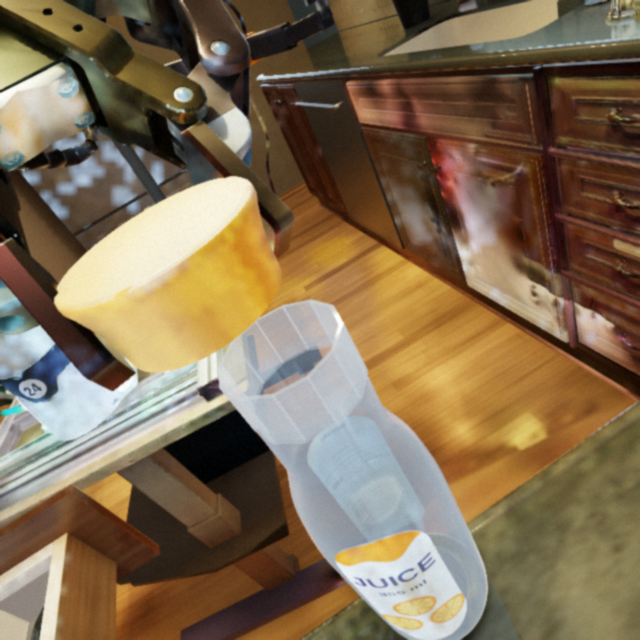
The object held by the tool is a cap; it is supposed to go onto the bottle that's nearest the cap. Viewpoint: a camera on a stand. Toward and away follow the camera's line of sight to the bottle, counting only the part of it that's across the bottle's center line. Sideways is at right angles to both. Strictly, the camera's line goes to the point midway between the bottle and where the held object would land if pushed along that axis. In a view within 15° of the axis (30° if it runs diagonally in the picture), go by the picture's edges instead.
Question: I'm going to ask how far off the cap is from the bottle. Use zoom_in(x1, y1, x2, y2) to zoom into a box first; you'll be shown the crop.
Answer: zoom_in(0, 190, 380, 570)
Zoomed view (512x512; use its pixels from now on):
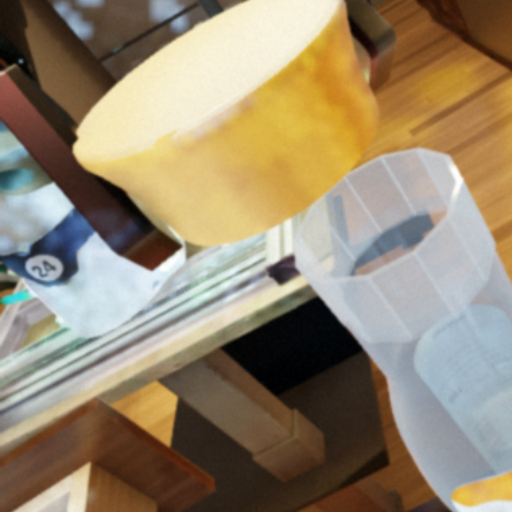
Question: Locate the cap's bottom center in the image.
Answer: (277, 159)
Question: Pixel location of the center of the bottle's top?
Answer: (374, 208)
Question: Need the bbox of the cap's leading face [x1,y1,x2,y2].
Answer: [176, 90, 380, 247]
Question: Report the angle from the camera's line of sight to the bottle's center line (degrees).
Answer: 57°
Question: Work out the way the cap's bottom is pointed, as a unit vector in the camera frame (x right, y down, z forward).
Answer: [0.41, 0.73, 0.55]
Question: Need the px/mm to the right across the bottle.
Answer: 4.6
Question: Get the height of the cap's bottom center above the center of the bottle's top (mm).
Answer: 22.1 mm
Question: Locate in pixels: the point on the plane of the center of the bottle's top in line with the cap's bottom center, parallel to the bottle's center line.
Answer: (333, 235)
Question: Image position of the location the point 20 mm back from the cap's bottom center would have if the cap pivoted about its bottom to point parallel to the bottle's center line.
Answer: (215, 76)
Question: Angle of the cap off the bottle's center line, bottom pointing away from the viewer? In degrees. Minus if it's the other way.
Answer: 0
